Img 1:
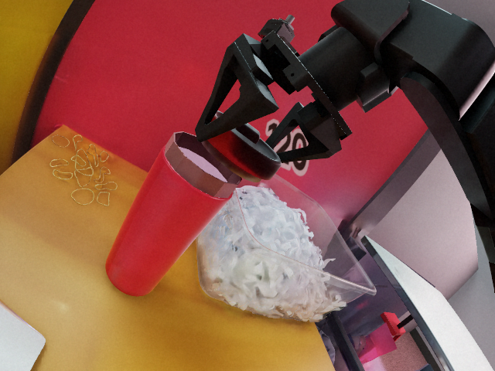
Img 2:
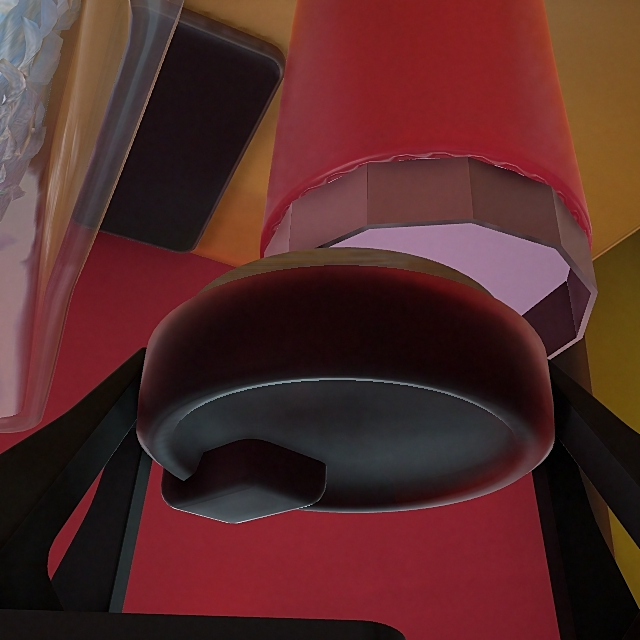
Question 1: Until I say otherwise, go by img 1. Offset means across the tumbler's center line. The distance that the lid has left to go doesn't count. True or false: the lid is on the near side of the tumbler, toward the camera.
False

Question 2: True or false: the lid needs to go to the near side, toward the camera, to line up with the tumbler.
True

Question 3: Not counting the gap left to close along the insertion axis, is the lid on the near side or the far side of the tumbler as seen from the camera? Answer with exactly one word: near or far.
far

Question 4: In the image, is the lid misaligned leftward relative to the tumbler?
No

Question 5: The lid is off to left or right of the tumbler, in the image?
Right

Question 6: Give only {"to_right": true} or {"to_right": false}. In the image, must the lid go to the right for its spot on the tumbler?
{"to_right": false}
